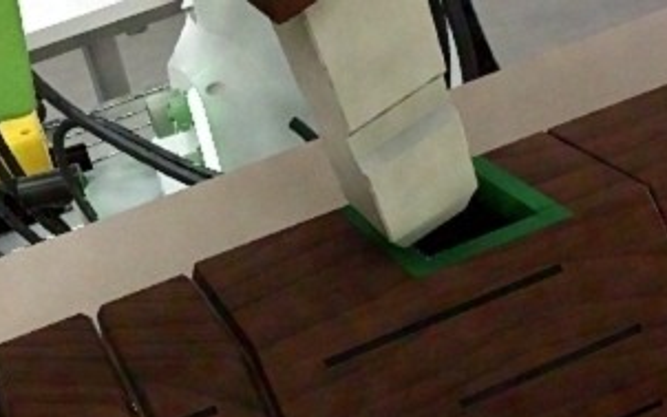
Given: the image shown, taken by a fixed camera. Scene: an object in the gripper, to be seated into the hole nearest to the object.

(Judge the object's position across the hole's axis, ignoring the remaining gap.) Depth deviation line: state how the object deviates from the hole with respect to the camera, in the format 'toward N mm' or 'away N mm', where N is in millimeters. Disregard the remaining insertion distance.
toward 2 mm
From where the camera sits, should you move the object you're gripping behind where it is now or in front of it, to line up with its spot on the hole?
Behind
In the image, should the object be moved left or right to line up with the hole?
Right
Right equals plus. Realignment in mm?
4 mm
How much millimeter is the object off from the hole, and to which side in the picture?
4 mm to the left
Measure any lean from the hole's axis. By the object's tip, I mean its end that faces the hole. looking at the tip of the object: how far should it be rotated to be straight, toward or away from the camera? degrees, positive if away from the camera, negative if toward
-12°
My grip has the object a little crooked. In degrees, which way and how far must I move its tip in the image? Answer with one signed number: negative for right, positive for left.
10°
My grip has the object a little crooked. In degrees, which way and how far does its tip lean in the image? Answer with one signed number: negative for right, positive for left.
-10°
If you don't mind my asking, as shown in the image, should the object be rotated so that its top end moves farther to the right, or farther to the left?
Its top end should move 10° farther to the right.
